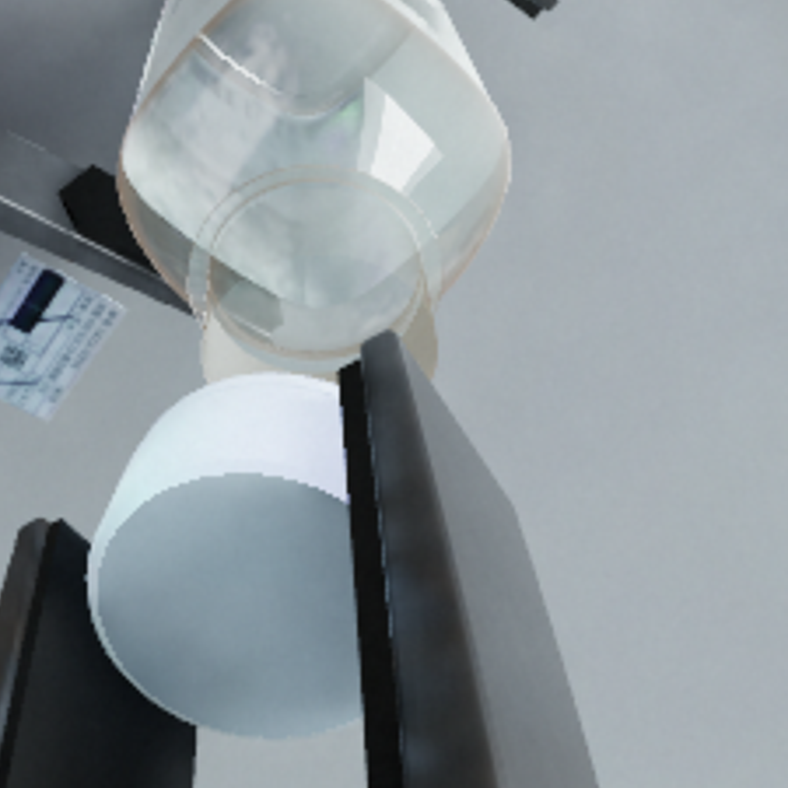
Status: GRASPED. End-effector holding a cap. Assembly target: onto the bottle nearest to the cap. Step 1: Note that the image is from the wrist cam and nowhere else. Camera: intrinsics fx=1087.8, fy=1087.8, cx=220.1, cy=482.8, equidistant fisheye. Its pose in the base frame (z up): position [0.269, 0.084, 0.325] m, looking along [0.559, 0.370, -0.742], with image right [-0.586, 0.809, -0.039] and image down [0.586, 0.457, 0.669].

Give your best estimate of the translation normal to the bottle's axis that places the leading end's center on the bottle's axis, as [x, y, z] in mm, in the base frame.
[-5.7, 2.8, 0.0]
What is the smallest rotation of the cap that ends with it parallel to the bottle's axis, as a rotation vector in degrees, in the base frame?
[-13, 5, 0]
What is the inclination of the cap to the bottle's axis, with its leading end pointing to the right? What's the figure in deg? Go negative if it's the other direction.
7
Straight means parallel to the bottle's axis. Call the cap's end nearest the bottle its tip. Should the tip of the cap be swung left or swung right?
It should be swung left.
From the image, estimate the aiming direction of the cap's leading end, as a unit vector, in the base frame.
[0.09, 0.23, -0.97]
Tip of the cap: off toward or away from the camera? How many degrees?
Away, 13°
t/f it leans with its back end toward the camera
true
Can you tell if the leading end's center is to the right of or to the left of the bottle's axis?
Left
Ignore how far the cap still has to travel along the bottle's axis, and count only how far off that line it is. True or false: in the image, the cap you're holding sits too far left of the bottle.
True
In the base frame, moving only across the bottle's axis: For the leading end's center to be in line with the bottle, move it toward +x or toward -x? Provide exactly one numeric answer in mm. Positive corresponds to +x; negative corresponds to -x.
-6
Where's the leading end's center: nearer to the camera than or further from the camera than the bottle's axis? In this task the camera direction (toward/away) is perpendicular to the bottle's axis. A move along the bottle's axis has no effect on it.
Further
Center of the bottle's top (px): (320, 356)
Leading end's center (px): (279, 516)
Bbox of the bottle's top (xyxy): [202, 254, 438, 447]
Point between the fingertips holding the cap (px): (264, 523)
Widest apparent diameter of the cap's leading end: 310 px
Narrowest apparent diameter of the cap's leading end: 263 px
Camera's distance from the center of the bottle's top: 15.1 cm
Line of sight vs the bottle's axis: 35°
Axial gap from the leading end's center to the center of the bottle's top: 29 mm
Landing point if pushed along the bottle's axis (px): (279, 373)
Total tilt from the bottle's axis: 14°
